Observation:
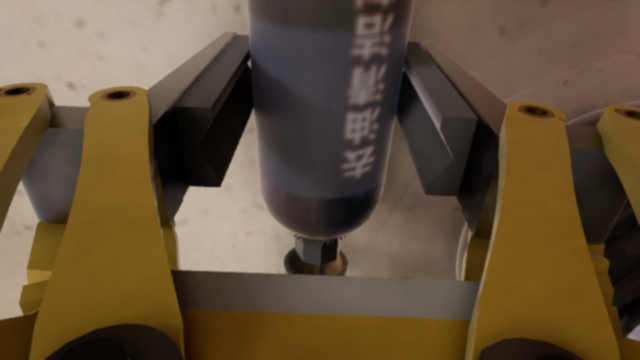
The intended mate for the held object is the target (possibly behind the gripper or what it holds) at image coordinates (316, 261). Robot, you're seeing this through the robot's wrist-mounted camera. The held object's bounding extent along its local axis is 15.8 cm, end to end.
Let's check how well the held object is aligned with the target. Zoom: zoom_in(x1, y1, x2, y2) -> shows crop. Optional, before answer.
zoom_in(230, 120, 450, 340)
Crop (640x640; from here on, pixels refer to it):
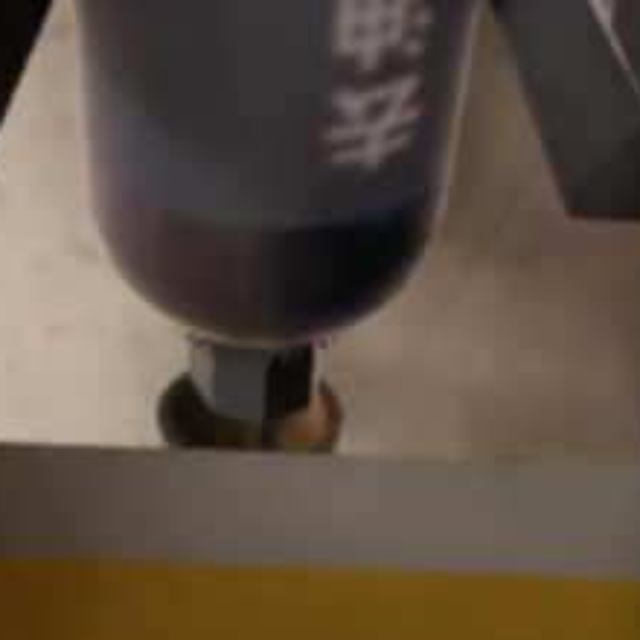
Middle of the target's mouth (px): (250, 411)
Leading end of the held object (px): (256, 374)
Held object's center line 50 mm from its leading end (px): (269, 102)
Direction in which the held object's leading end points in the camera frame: [-0.04, 0.82, 0.58]
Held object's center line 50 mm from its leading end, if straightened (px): (270, 79)
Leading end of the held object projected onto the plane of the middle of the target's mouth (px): (254, 410)

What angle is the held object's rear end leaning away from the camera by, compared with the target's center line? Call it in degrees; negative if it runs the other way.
-7.7
